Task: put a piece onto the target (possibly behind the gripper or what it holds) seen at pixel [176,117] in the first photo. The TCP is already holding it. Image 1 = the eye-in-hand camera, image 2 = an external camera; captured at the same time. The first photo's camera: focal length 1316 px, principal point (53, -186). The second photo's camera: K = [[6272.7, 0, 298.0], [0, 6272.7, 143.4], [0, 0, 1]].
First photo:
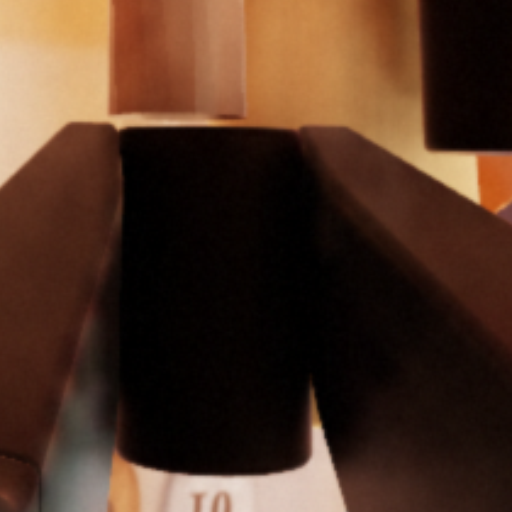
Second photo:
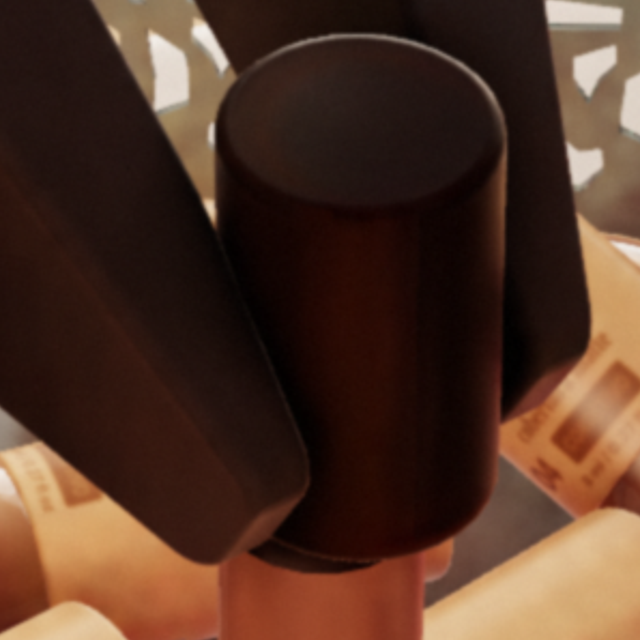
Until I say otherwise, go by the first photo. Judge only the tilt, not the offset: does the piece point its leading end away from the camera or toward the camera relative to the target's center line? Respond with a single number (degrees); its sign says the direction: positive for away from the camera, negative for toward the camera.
-1
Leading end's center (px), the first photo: (207, 128)
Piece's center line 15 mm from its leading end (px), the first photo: (211, 331)
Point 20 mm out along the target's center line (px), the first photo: (179, 389)
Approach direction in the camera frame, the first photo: [0.01, -0.96, 0.28]
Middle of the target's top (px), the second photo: (321, 502)
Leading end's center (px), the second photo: (358, 470)
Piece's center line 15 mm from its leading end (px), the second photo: (364, 255)
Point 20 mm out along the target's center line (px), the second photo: (326, 210)
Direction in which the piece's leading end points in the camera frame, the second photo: [-0.01, 0.77, 0.64]
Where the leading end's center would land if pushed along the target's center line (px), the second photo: (358, 482)
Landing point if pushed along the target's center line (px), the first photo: (207, 117)
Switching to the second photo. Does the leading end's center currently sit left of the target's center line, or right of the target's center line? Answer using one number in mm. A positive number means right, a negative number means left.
2
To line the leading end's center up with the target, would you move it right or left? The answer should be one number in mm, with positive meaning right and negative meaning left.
-2
